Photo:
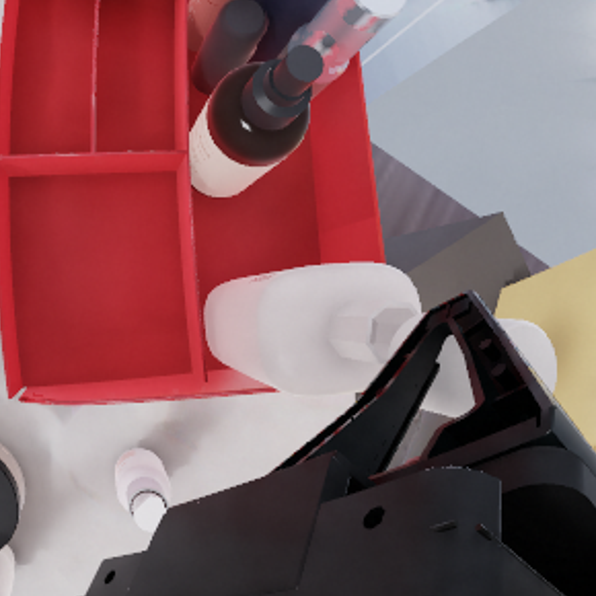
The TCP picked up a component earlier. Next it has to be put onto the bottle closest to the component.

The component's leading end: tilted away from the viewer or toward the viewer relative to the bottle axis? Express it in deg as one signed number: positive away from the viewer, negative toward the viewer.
-6.2
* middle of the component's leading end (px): (428, 360)
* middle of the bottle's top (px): (396, 333)
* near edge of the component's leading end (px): (387, 356)
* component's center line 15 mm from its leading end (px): (463, 366)
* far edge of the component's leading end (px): (465, 363)
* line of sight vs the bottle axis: 26.7°
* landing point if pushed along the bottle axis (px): (392, 355)
